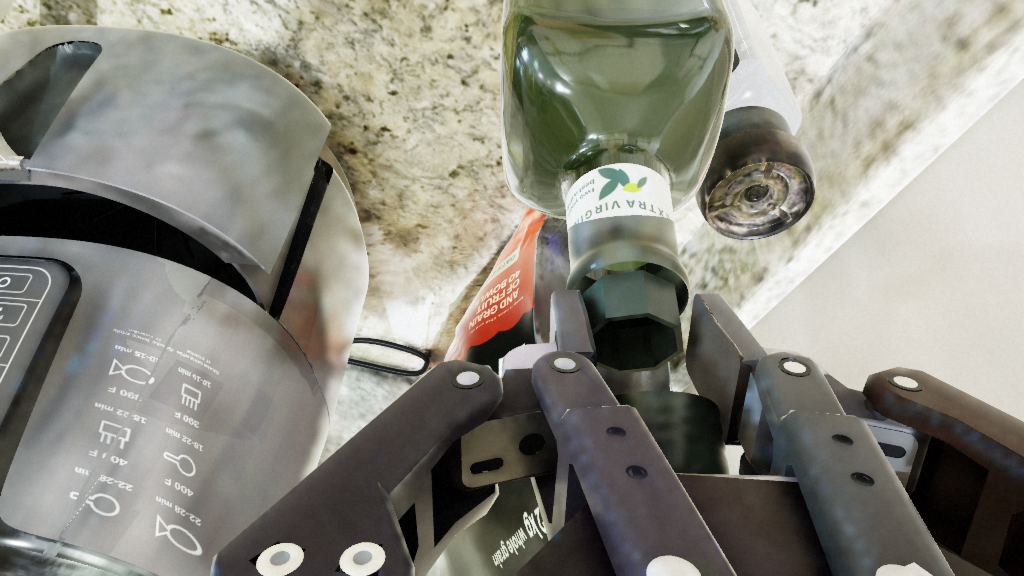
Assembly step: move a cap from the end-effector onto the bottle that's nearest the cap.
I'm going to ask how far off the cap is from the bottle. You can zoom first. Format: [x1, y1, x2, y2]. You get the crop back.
[500, 270, 750, 520]
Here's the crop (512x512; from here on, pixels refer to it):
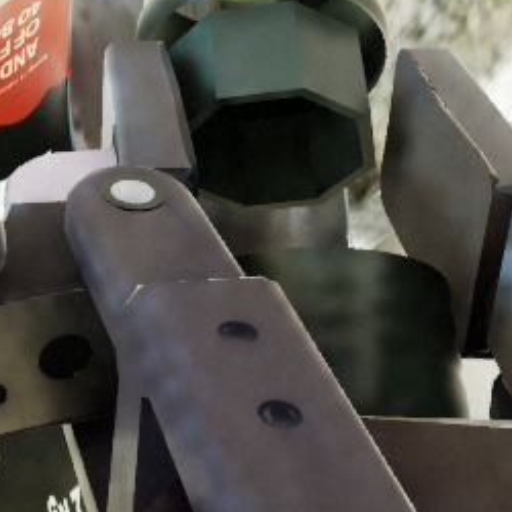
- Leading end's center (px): [304, 298]
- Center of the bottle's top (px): [272, 154]
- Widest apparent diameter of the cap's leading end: 287 px
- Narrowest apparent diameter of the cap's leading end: 94 px
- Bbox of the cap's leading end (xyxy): [163, 246, 449, 341]
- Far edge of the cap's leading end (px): [308, 340]
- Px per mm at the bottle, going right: 8.5
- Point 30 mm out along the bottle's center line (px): [296, 385]
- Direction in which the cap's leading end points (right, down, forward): [0.01, -0.87, 0.50]
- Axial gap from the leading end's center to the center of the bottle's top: 20 mm
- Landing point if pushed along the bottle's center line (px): [287, 153]

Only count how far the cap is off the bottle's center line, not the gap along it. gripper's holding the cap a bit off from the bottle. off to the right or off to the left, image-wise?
to the right

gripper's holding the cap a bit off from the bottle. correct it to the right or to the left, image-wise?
to the left

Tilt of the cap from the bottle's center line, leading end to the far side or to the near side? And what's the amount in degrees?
Near side, 11 degrees

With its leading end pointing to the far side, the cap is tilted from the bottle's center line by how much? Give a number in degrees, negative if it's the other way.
-11

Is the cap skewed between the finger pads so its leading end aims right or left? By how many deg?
Left, 1 degree
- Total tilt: 11 degrees
